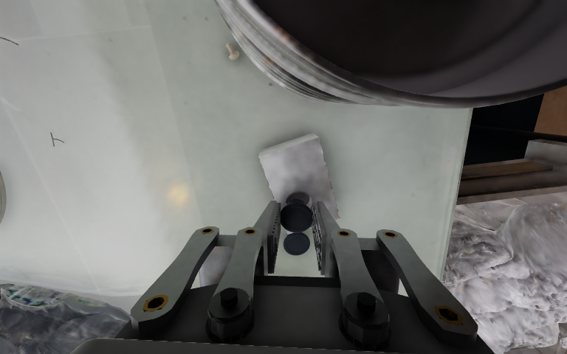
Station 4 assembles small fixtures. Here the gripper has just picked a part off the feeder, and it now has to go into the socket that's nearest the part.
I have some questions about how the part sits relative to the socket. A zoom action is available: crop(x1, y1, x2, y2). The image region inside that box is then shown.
crop(230, 160, 330, 260)
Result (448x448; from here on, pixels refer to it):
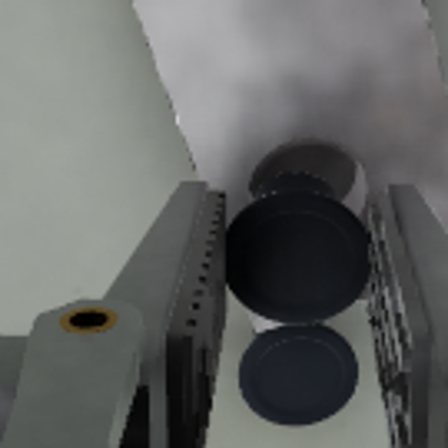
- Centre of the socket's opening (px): (307,192)
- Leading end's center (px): (296,211)
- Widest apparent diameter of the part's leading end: 92 px
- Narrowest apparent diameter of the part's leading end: 80 px
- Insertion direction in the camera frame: [-0.06, -0.33, 0.94]
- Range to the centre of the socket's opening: 17.8 cm
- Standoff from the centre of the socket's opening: 3.2 mm
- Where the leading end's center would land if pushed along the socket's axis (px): (294,203)

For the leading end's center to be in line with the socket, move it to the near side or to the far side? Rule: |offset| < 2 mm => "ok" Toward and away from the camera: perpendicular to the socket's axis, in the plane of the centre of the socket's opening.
ok

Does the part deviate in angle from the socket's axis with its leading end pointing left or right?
Right
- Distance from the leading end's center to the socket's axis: 3.2 mm
